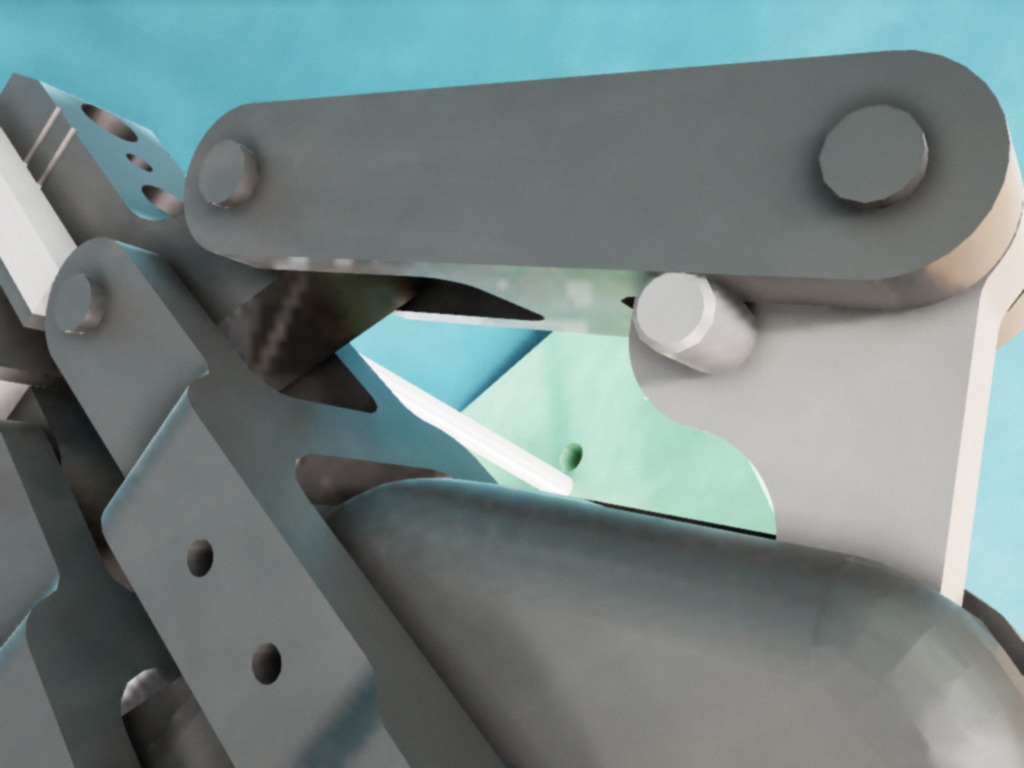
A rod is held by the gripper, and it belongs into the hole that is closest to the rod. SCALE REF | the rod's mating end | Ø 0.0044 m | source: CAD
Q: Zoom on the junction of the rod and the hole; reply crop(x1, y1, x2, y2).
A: crop(450, 430, 630, 610)
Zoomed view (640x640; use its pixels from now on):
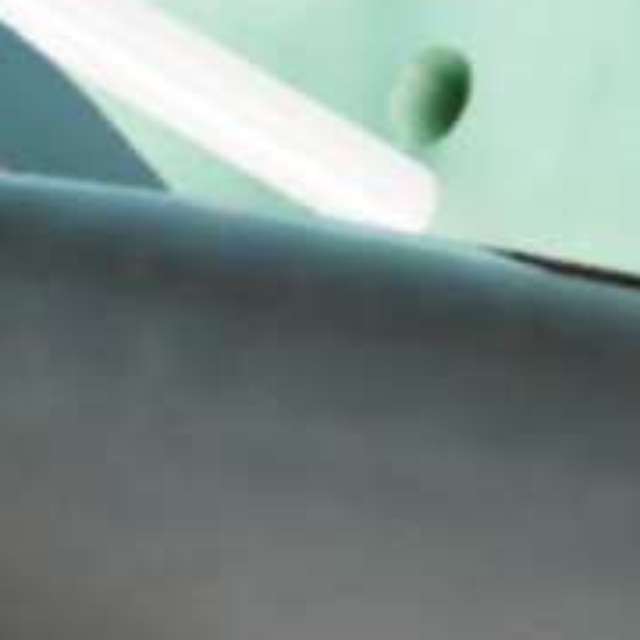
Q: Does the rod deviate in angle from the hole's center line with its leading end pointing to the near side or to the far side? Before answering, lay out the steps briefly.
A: Leading end at (411, 212)
20 mm back along its center line: (90, 24)
If it were straight, that would be at (107, 58)
The difference has a component of 34.5 px to the far side
At about 13.27 px/mm, that's 34.5 / 13.27 = 2.6 mm
Its tail end leans asin(2.6 / 20) = 7° that way, so its leading end points to the near side
So: Near side
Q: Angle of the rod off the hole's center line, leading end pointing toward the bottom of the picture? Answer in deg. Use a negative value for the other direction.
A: 3
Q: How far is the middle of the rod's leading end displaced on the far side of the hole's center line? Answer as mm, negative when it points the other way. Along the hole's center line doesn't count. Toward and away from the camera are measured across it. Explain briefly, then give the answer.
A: Leading end at (411, 212), hole at (429, 96)
Gap along the axis ≈ 0.3 mm
Pushed straight in, it lands at (415, 215)
Its miss has a component of 41.8 px to the near side
Scale that way ≈ 13.95 px/mm
Offset = 41.8 / 13.95 = 3.0 mm
So: -3.0
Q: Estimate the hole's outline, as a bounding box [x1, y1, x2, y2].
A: [388, 45, 471, 148]
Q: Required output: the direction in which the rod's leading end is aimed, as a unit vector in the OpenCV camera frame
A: [0.74, 0.47, 0.48]
